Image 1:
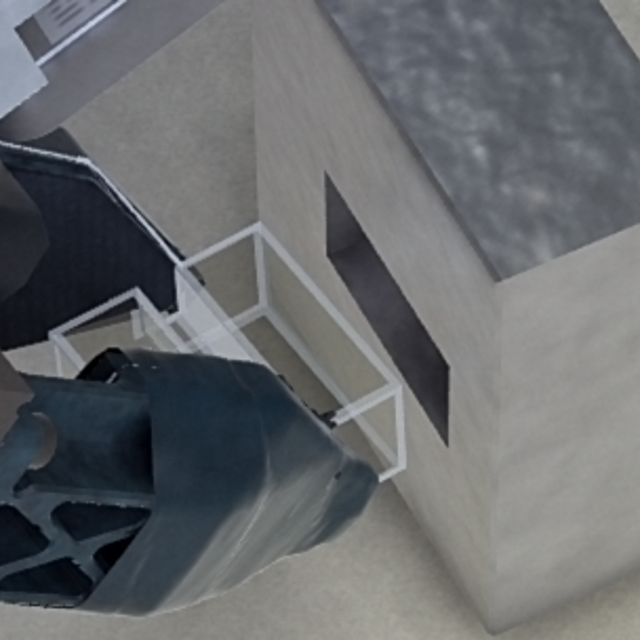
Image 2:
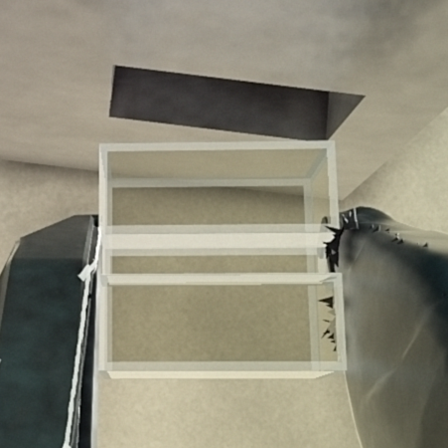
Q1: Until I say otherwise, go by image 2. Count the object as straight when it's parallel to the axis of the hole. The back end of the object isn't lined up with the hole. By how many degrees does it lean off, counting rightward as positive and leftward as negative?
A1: +6°
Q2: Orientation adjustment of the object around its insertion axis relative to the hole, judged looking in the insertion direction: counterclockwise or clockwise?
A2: clockwise
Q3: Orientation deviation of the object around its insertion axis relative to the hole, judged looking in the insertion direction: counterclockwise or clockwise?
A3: counterclockwise
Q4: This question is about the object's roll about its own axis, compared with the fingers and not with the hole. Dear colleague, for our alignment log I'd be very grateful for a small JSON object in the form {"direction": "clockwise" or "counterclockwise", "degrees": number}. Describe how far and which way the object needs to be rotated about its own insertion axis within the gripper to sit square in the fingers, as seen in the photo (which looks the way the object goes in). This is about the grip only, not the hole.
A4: {"direction": "clockwise", "degrees": 3}
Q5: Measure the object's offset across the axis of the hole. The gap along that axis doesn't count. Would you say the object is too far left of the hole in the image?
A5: Yes
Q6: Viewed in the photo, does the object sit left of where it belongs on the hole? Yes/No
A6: Yes
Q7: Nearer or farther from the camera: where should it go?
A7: nearer
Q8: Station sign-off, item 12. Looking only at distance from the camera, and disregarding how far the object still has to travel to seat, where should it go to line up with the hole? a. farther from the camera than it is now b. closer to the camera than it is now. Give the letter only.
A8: b
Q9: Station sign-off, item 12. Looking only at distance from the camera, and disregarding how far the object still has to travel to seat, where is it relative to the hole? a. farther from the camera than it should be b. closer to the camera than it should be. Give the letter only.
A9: a
